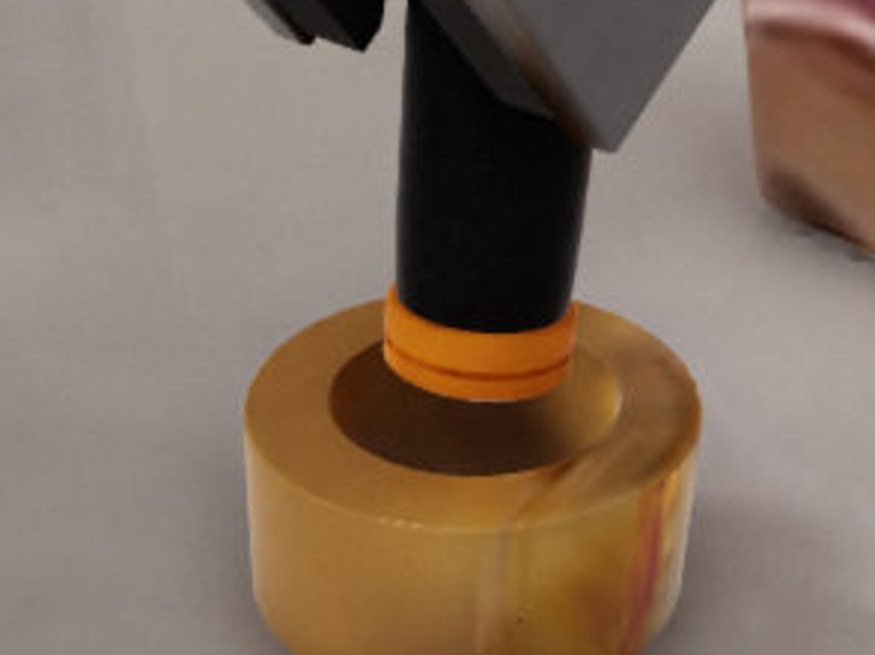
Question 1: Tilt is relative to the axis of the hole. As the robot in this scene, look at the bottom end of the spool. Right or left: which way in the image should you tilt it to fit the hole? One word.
right
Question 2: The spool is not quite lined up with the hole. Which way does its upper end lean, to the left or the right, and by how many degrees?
To the right, 3°
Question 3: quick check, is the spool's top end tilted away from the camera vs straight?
yes
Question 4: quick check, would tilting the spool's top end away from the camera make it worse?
yes
